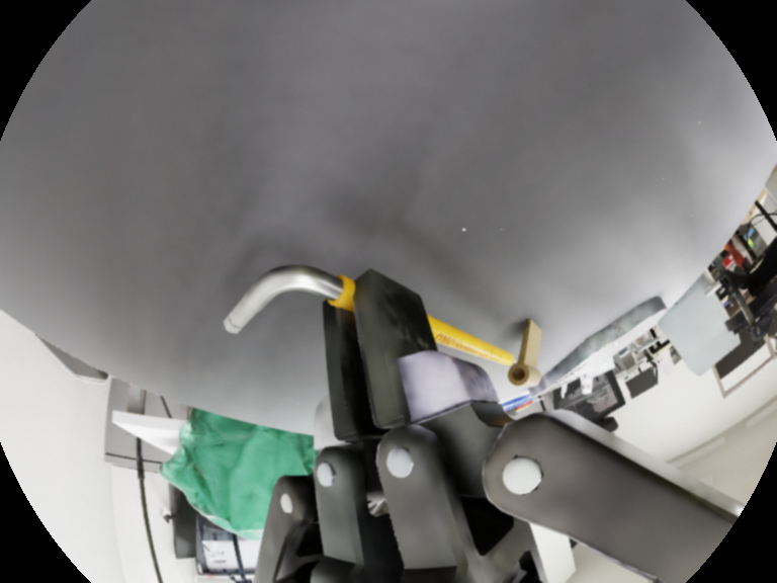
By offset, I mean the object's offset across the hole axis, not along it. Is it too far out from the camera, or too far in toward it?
Too far out from the camera, 3.2 mm.
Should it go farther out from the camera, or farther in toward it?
Farther in toward the camera, 3.2 mm.
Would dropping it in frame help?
Yes
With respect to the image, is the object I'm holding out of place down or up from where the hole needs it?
up
